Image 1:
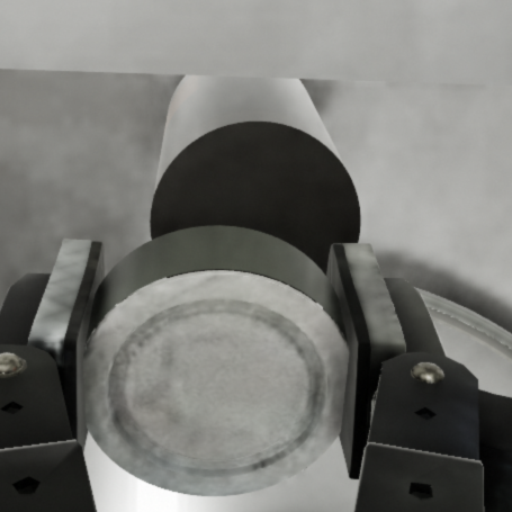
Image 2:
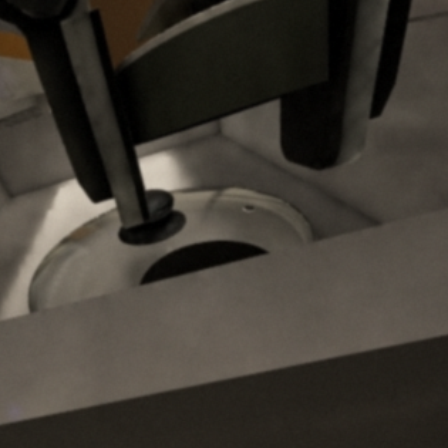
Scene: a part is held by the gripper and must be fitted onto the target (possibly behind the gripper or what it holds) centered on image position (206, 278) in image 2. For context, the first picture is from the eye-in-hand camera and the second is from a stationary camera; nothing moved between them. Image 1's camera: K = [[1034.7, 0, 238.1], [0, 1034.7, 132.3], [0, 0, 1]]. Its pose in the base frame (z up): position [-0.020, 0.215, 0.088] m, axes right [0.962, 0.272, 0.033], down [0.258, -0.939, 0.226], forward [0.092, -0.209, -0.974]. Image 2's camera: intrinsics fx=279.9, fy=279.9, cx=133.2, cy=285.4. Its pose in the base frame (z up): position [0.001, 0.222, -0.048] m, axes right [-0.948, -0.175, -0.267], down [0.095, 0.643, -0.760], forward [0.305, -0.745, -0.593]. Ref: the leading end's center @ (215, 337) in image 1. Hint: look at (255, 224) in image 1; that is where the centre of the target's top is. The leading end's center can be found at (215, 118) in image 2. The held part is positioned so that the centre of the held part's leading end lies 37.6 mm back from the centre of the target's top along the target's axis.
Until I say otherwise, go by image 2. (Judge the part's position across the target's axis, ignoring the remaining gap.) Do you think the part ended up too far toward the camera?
No
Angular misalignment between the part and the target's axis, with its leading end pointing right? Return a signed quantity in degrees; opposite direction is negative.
3
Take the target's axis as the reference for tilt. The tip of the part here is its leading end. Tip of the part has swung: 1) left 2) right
2
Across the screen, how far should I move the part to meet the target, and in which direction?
6.3 mm to the left
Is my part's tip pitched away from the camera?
No.
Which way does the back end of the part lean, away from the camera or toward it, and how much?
Away from the camera, 12 degrees.
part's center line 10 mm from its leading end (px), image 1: (216, 378)
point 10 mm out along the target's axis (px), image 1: (258, 241)
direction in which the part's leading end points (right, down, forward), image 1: [-0.04, -0.42, 0.91]
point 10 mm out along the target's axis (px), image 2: (202, 249)
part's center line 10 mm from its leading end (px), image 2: (207, 64)
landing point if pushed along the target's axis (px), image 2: (227, 259)
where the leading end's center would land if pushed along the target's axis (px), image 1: (213, 255)
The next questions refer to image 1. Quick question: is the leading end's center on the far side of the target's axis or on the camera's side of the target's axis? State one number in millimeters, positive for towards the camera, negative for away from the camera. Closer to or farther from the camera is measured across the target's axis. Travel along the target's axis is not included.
-5.4
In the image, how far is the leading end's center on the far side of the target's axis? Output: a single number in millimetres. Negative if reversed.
5.4
